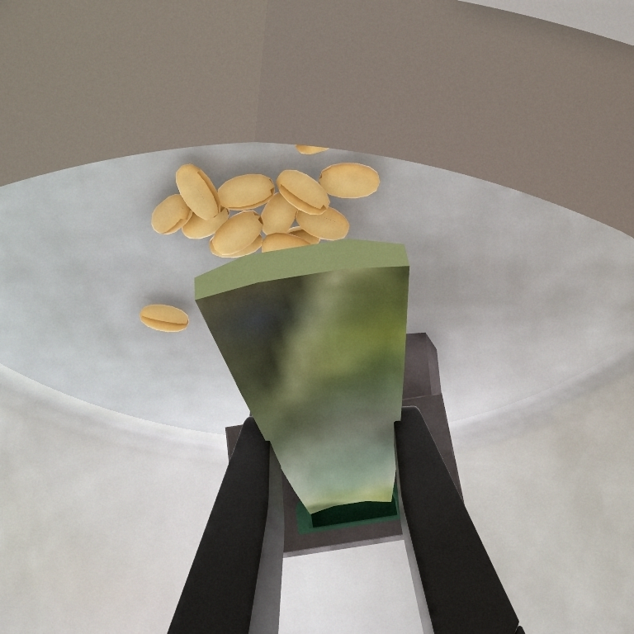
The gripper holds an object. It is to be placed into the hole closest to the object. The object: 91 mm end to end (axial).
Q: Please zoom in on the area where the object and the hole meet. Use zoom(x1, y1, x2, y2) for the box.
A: zoom(260, 320, 500, 560)
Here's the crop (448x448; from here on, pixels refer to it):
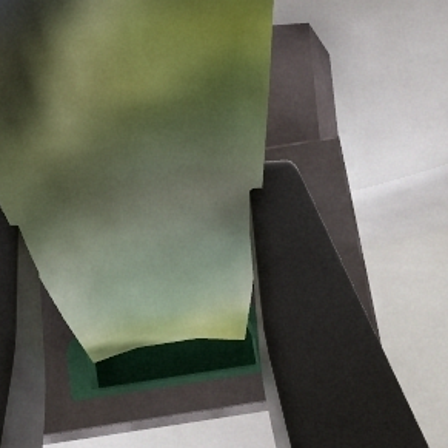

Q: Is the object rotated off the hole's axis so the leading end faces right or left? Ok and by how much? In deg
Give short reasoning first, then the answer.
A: Leading end at (166, 330)
50 mm back along its center line: (131, 158)
If it were straight, that would be at (138, 272)
The difference has a component of 7.1 px left
At about 12.16 px/mm, that's 7.1 / 12.16 = 0.6 mm
Its tail end leans asin(0.6 / 50) = 1° that way, so its leading end points right
Answer: Right, 1°

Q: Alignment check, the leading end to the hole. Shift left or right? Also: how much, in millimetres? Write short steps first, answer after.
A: Leading end at (166, 330), hole at (169, 340)
Gap along the axis ≈ 12.2 mm
Pushed straight in, it lands at (170, 340)
Its miss has a component of 1.1 px right
Scale that way ≈ 8.14 px/mm
Offset = 1.1 / 8.14 = 0.1 mm
Answer: Left, 0.1 mm

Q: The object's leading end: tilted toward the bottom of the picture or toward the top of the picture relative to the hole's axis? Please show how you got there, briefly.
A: Leading end at (166, 330)
50 mm back along its center line: (131, 158)
If it were straight, that would be at (138, 272)
The difference has a component of 116.5 px toward the top of the picture
At about 12.19 px/mm, that's 116.5 / 12.19 = 9.6 mm
Its tail end leans asin(9.6 / 50) = 11° that way, so its leading end points toward the bottom of the picture
Answer: Down
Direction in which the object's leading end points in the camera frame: [0.10, 0.50, 0.86]
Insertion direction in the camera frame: [0.09, 0.32, 0.94]
